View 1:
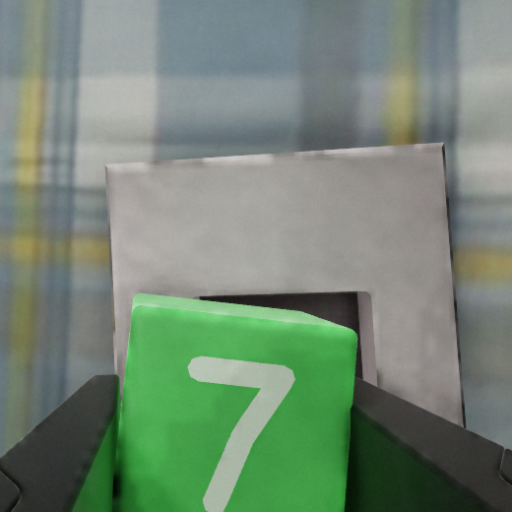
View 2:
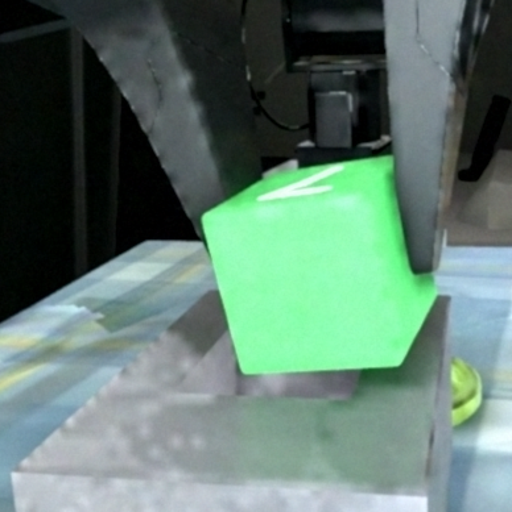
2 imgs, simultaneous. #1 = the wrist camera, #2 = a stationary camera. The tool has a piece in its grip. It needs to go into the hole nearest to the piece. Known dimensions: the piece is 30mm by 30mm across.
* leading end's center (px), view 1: (210, 389)
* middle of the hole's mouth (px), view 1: (284, 383)
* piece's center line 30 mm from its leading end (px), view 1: (235, 435)
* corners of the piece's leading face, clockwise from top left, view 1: (133, 292), (305, 311), (290, 489), (114, 469)
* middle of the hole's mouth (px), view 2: (283, 358)
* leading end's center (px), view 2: (346, 333)
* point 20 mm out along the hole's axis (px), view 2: (278, 258)
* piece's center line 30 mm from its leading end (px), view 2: (311, 181)
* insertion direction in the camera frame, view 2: [0.02, 0.98, 0.18]
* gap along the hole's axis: 5.7 mm
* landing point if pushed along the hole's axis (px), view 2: (347, 361)
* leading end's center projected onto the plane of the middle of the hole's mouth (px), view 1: (213, 381)
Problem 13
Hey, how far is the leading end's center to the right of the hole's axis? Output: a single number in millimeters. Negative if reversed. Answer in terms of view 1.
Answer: -12.6
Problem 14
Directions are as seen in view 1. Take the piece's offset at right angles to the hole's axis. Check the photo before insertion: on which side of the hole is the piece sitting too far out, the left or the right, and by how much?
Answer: The left, 12.6 mm
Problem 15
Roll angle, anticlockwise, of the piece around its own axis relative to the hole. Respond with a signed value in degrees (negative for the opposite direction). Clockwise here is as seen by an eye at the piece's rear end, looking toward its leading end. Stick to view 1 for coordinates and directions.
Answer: -9.1
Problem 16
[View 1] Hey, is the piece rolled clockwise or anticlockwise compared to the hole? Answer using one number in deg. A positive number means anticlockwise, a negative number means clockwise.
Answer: -9.1
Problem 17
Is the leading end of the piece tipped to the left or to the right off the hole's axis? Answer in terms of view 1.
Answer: left
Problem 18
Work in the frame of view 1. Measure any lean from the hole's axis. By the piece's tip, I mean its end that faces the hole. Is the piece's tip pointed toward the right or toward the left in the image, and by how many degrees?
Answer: Toward the left, 9.9°
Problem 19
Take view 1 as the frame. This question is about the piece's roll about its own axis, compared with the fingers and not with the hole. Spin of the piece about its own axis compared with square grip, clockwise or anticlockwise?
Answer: clockwise
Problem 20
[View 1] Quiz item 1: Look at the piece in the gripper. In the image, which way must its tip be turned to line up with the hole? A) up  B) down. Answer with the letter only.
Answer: A
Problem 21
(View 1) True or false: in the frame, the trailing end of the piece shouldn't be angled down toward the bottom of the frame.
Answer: False
